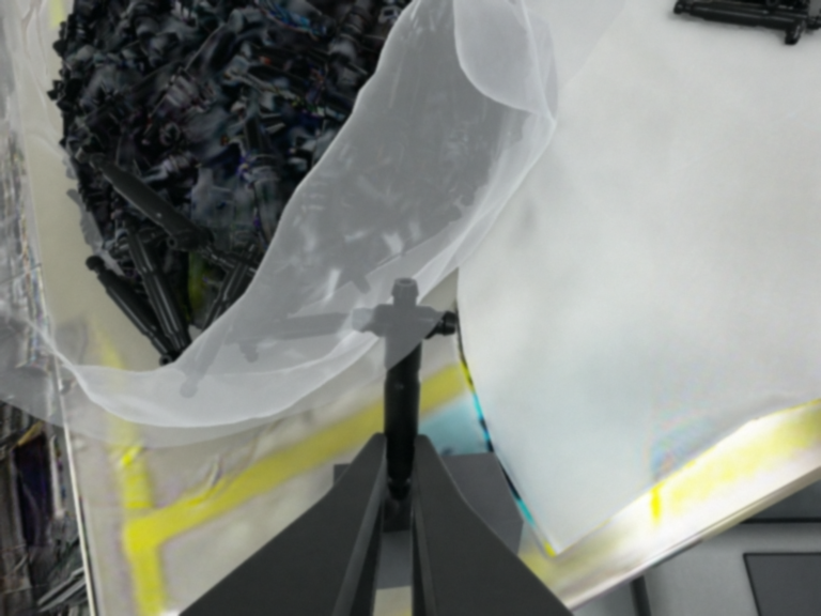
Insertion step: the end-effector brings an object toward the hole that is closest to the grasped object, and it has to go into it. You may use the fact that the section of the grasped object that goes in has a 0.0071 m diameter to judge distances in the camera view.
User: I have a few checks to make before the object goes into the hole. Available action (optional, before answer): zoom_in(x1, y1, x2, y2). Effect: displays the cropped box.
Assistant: zoom_in(300, 410, 460, 570)
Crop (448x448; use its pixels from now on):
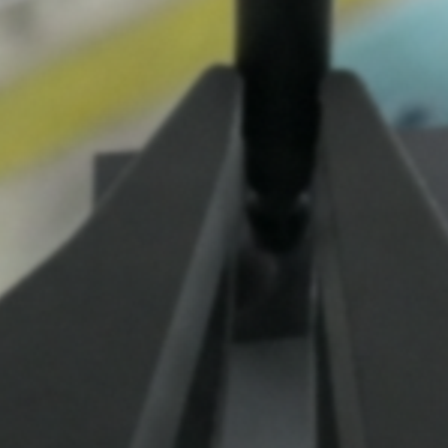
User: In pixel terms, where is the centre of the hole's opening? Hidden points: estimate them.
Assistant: (224, 268)
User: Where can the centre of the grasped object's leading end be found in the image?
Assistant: (277, 238)
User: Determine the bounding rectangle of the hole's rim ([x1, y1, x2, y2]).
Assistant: [173, 228, 275, 310]
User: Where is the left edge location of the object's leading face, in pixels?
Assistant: (245, 238)
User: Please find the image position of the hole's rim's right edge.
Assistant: (275, 267)
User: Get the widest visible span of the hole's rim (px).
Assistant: 102
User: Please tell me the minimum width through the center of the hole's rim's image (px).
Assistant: 81
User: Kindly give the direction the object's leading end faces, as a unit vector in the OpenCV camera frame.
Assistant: [-0.03, 0.91, 0.42]
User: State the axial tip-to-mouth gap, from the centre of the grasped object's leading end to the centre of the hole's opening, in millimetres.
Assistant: 2
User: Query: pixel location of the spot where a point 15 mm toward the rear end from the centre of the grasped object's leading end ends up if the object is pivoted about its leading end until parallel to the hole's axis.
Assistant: (279, 109)
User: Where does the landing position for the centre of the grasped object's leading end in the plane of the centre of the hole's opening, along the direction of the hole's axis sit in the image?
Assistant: (277, 251)
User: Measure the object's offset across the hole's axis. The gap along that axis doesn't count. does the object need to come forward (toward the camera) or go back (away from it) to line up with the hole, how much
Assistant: forward, 2 mm
